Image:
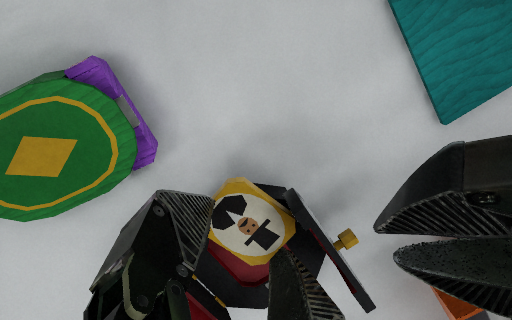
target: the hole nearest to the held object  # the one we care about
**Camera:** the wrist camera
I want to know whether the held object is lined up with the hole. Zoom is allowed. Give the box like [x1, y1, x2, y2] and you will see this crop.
[70, 10, 380, 320]
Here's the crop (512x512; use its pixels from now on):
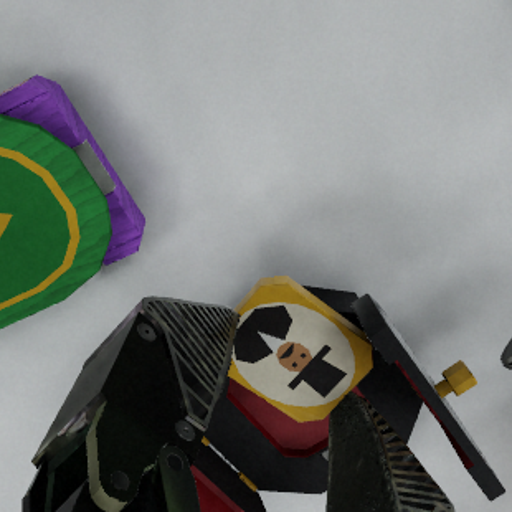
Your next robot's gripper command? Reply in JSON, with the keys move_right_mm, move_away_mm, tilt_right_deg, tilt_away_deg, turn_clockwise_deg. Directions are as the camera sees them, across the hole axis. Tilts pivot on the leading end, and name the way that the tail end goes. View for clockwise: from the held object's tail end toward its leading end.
{"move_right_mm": 0.0, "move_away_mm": 29.4, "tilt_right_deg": 2, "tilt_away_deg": 8, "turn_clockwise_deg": 17}
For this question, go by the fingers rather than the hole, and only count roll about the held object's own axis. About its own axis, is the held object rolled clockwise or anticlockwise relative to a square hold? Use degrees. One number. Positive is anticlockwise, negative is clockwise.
1
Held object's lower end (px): (292, 345)
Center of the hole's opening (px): (301, 403)
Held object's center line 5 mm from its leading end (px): (293, 353)
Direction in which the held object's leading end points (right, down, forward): [-0.07, -0.34, 0.94]
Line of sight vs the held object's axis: 29°
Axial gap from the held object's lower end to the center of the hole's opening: 0.43 cm
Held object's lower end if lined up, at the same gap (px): (302, 411)
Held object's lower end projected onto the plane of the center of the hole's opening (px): (291, 338)
